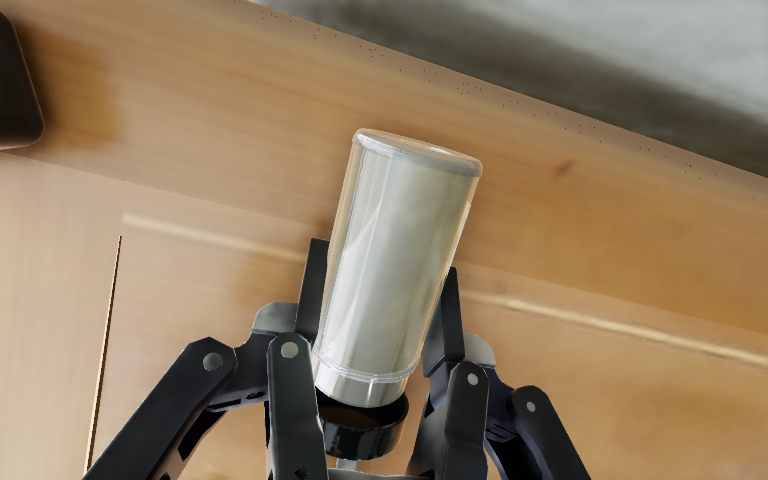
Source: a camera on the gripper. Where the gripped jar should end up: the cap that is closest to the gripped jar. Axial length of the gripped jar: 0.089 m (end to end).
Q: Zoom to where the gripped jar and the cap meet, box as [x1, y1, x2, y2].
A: [140, 40, 580, 480]
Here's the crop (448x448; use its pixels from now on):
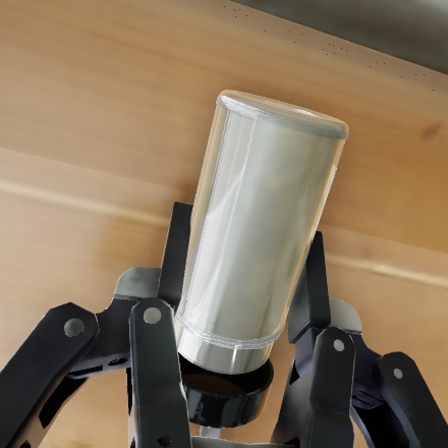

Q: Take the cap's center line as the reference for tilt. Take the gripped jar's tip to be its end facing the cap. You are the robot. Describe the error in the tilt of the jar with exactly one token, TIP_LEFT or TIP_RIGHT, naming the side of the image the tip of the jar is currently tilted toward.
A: TIP_LEFT

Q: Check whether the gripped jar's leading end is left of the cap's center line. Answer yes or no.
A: yes

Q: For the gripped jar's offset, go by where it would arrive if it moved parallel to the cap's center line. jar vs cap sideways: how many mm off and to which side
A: 1 mm, left

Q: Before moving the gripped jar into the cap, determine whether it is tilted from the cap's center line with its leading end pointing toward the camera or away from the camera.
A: away

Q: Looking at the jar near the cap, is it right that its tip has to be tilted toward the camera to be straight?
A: Yes

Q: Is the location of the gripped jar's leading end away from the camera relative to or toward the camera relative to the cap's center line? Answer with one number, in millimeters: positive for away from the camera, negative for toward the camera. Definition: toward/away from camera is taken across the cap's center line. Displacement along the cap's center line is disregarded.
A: 0

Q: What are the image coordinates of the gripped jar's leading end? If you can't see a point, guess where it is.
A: (220, 335)

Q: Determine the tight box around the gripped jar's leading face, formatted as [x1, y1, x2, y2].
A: [169, 305, 270, 373]

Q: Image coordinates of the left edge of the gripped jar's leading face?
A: (171, 322)

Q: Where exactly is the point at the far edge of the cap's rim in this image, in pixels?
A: (224, 331)

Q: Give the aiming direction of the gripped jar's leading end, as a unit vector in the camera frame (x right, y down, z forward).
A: [-0.25, 0.92, 0.30]

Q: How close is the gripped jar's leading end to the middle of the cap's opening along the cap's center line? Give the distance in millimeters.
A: 9 mm

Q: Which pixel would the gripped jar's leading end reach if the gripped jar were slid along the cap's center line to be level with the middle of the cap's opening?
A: (215, 357)

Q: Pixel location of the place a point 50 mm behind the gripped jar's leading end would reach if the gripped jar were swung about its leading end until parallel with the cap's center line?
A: (251, 211)

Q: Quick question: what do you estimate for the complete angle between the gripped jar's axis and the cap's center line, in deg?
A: 7.8°
